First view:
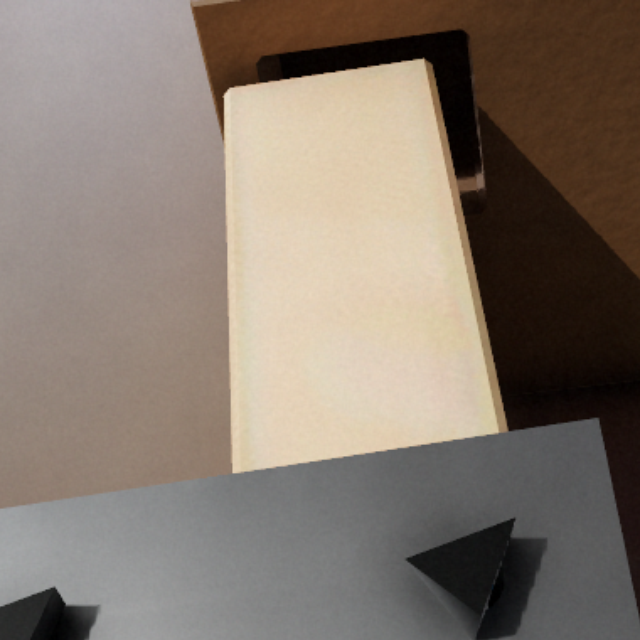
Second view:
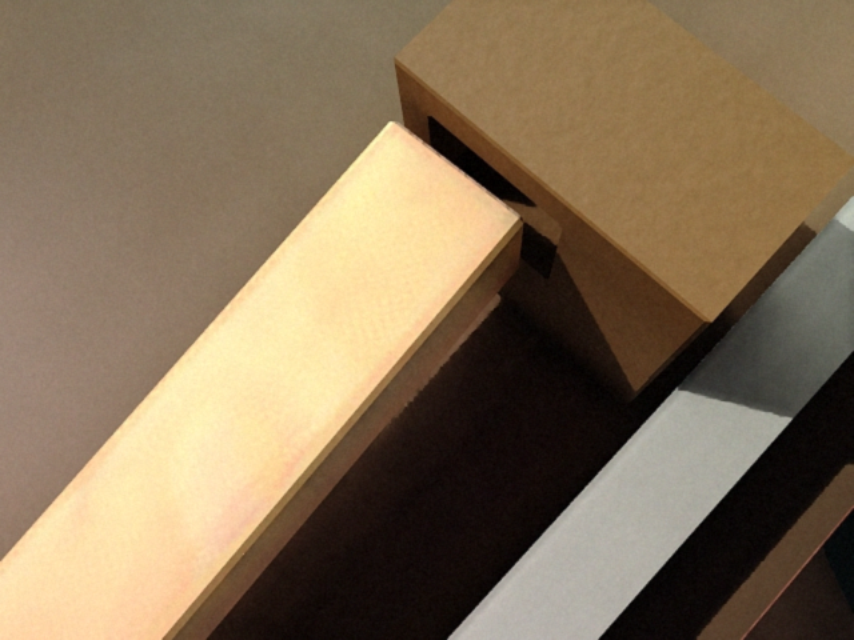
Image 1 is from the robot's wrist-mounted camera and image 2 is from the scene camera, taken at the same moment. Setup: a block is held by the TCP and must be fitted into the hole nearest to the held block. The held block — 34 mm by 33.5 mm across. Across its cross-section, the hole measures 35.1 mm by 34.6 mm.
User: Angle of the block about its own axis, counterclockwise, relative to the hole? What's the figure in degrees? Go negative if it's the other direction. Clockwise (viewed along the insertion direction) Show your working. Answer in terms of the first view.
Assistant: Across its leading end, its midline runs from (242,175) to (440,145)
Matched to the hole, that would run from (242,176) to (440,144)
So it's rolled about 1° clockwise
Final answer: -1
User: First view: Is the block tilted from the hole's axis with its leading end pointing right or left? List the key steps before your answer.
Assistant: Leading end at (341,160)
50 mm back along its center line: (364,358)
If it were straight, that would be at (343,349)
The difference has a component of 21.0 px right
At about 6.98 px/mm, that's 21.0 / 6.98 = 3.0 mm
Its back end leans asin(3.0 / 50) = 3° that way, so its leading end points left
Final answer: Left
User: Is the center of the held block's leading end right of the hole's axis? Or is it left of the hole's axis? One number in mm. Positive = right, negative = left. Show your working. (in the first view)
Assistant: Leading end at (341,160), hole at (376,138)
Gap along the axis ≈ 2.8 mm
Pushed straight in, it lands at (341,151)
Its miss has a component of 35.4 px left
Scale that way ≈ 5.96 px/mm
Offset = 35.4 / 5.96 = 5.9 mm
Final answer: -5.9
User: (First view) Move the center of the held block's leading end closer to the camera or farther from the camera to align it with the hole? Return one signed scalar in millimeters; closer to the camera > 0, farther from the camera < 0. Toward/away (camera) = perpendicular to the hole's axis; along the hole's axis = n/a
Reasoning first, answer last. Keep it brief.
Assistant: The first view: leading end at (341,160), hole at (376,138)
The second view: leading end at (460,196), hole at (491,202)
Let g be the gap along the axis, d the offset away from the first view's camera, and s the offset to the right in the first view
s ≈ -5.9 mm
In the first view it looks 3.3 mm out along the axis: 0.52 g + 0.86 d + 0.02 s = 3.3
In the second view it looks 3.6 mm out along the axis: 0.96 g + 0.28 d - 0.03 s = 3.6
Solving: g = 2.9 mm, d = 2.2 mm
Final answer: 2.2
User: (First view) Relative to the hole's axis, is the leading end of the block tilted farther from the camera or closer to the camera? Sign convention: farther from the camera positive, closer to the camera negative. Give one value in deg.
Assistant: -2
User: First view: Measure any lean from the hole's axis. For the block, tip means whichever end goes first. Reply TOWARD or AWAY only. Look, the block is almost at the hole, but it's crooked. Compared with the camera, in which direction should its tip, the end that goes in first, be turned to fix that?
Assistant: AWAY
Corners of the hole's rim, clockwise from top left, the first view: (254,57), (469,28), (488,212), (292,237)
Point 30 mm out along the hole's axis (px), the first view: (380,242)
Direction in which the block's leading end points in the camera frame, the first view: [-0.09, -0.72, 0.69]
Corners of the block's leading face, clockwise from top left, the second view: (391,115), (526,218), (520,266), (407,178)
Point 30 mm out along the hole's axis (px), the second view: (391,305)
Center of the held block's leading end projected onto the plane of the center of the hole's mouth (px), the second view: (469,187)
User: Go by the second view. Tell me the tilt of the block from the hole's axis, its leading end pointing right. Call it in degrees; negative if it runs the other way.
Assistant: -4
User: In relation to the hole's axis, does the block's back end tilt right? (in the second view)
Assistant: Yes
